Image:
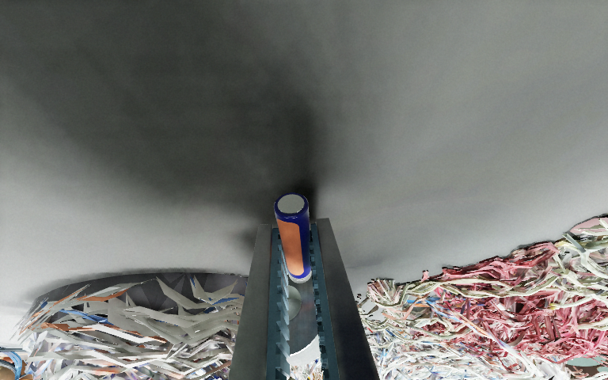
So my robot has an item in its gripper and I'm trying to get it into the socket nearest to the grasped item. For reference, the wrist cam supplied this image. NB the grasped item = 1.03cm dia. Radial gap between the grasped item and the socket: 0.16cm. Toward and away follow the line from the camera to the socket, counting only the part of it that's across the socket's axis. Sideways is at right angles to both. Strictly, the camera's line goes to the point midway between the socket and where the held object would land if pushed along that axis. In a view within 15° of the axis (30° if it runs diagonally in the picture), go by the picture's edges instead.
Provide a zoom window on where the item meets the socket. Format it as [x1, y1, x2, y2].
[210, 210, 340, 340]
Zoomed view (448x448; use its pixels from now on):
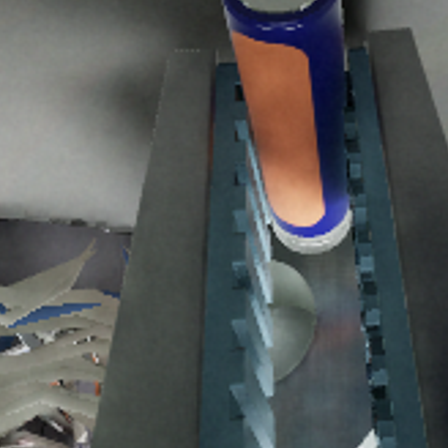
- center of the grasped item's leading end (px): [312, 218]
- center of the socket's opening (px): [259, 319]
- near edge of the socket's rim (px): [283, 377]
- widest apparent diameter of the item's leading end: 80 px
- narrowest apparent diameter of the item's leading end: 76 px
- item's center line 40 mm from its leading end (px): [284, 12]
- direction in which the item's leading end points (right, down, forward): [0.05, 0.74, 0.67]
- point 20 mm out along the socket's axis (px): [220, 257]
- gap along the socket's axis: 1 mm
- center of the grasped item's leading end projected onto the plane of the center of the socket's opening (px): [313, 221]
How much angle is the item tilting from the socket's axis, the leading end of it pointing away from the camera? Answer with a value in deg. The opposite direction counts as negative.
-1
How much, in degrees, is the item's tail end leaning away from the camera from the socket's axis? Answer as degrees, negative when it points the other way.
1
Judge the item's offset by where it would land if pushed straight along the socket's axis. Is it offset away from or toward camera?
Away
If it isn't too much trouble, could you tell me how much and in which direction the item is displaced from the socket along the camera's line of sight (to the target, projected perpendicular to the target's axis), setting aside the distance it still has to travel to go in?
7 mm away from the camera
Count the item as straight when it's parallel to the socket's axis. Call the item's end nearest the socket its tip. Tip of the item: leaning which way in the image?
Left
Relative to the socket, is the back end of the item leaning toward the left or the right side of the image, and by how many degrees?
Toward the right side, 5 degrees
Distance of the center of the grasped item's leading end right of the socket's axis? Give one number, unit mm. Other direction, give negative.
11
